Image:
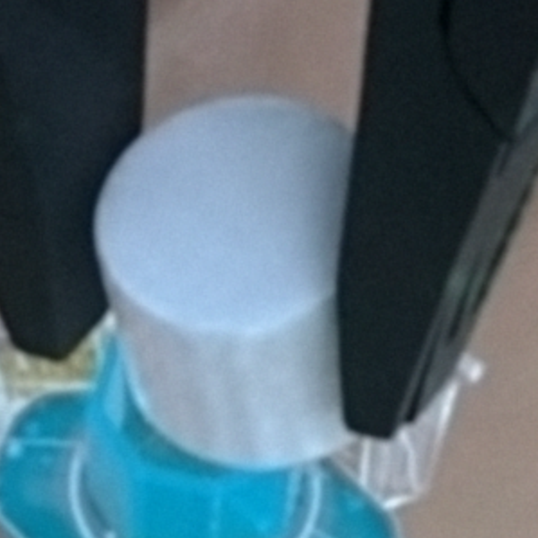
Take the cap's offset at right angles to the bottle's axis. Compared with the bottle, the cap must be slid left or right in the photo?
Left
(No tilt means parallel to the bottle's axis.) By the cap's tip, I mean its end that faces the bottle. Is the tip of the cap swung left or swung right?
It's swung right.
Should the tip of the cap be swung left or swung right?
It should be swung left.
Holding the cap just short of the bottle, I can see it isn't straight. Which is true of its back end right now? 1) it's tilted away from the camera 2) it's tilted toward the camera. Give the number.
1
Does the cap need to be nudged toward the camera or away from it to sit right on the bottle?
Toward it
